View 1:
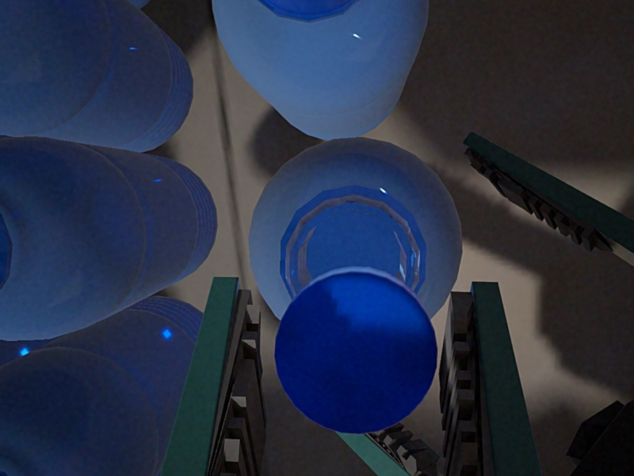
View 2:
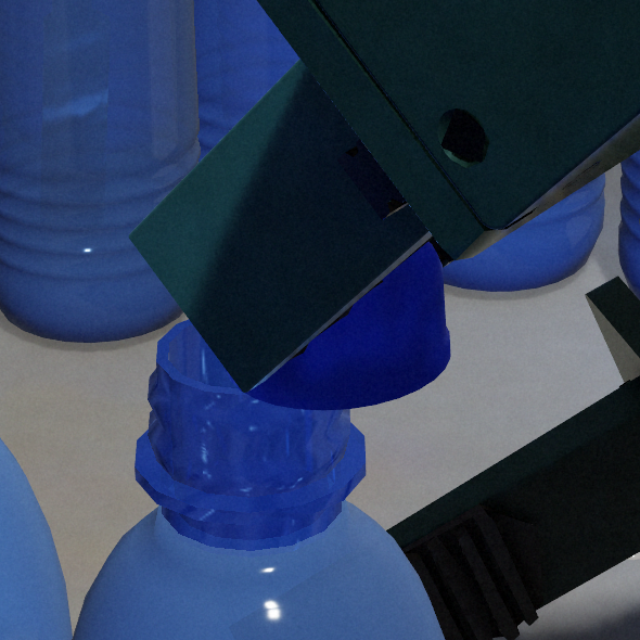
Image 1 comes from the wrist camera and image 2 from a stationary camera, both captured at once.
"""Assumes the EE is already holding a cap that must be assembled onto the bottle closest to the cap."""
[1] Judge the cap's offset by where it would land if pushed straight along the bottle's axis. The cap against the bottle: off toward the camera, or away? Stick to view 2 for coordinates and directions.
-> toward the camera
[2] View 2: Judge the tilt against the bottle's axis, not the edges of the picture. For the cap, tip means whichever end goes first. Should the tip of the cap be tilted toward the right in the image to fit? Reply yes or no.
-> no
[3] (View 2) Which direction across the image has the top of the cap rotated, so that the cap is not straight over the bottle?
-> Left
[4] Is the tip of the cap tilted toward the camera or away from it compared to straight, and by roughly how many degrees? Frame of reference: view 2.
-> Toward the camera, 2°
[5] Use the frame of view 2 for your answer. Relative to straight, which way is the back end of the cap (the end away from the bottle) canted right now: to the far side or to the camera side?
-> Far side
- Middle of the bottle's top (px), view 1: [351, 266]
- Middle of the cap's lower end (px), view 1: [356, 343]
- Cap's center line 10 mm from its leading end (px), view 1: [355, 351]
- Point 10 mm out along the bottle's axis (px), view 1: [351, 271]
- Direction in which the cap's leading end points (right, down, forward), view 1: [0.06, 0.01, 1.00]
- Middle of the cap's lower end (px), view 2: [338, 357]
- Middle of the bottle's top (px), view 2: [246, 349]
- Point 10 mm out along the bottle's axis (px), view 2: [244, 282]
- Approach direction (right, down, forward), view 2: [0.03, 0.87, 0.50]
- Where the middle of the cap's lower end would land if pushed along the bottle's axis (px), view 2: [338, 376]
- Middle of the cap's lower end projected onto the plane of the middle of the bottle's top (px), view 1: [356, 340]
